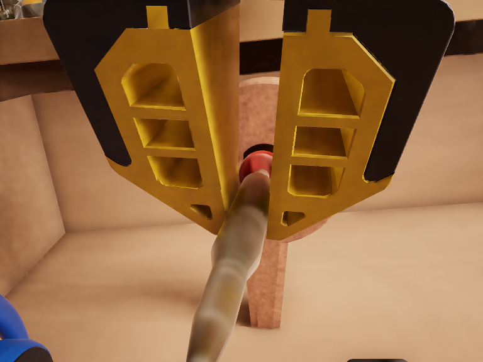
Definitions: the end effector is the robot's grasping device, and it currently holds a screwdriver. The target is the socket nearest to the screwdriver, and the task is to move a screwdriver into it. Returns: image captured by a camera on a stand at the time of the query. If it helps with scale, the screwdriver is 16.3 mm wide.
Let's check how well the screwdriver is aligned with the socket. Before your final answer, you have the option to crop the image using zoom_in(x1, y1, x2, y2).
zoom_in(160, 110, 330, 280)
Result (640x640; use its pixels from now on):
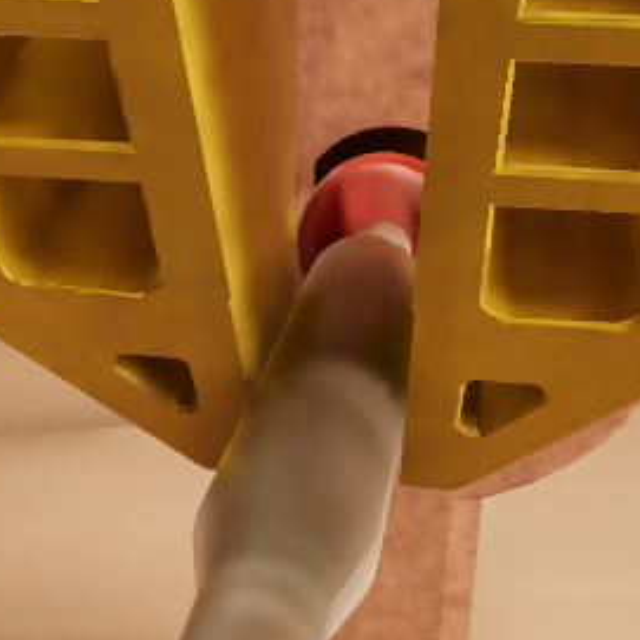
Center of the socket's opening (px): [392, 222]
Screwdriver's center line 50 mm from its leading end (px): [326, 417]
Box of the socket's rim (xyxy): [295, 126, 491, 312]
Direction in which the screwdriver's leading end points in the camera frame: [0.13, -0.27, 0.95]
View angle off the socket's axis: 18 degrees
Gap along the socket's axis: 4.5 mm
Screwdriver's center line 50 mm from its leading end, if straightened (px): [322, 462]
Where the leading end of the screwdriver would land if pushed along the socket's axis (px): [390, 218]
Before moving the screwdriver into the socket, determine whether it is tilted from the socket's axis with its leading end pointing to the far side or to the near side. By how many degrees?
Far side, 4 degrees
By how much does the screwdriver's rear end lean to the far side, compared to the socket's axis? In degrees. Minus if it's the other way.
-4
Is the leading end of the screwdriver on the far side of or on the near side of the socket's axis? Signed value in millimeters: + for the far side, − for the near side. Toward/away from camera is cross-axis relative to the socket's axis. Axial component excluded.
-0.3
